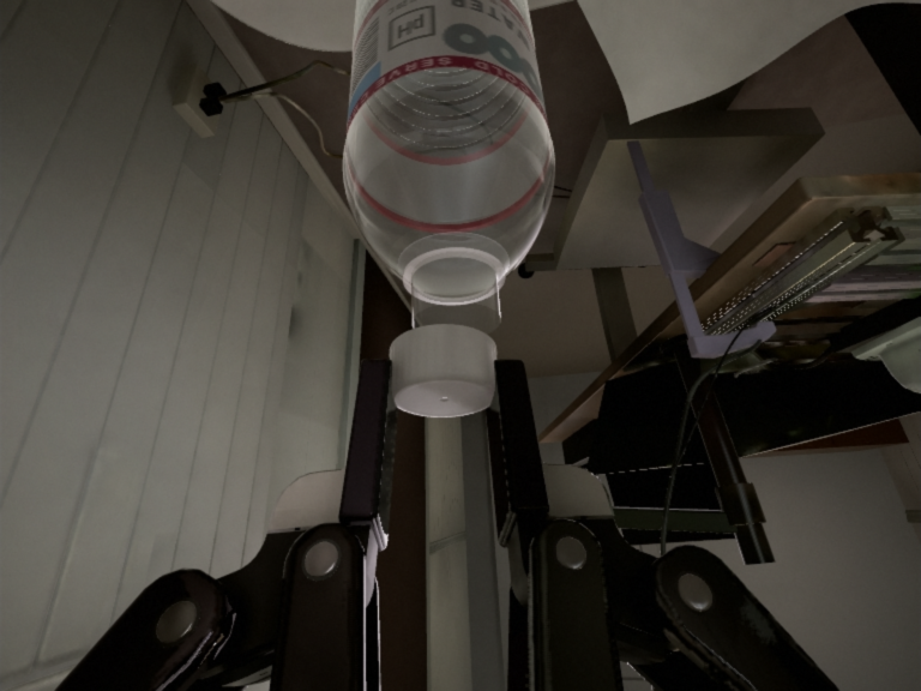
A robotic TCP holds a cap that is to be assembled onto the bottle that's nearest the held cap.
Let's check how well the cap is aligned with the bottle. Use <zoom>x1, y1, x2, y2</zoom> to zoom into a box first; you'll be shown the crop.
<zoom>340, 210, 580, 450</zoom>
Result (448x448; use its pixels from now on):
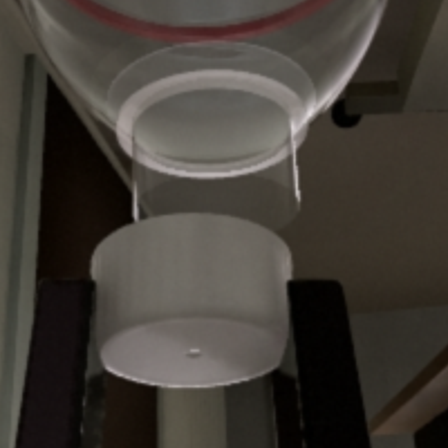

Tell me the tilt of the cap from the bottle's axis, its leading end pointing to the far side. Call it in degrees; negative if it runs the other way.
8

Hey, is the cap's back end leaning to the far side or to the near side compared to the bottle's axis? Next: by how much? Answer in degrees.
Near side, 8°
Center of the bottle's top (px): (212, 135)
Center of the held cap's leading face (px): (192, 267)
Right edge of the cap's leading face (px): (291, 264)
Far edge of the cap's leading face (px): (194, 310)
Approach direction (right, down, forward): [-0.04, -0.92, 0.38]
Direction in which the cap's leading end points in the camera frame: [-0.04, -0.87, 0.50]
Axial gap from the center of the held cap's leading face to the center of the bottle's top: 21 mm
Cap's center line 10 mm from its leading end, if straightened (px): (194, 337)
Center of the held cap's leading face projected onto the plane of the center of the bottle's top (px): (188, 135)
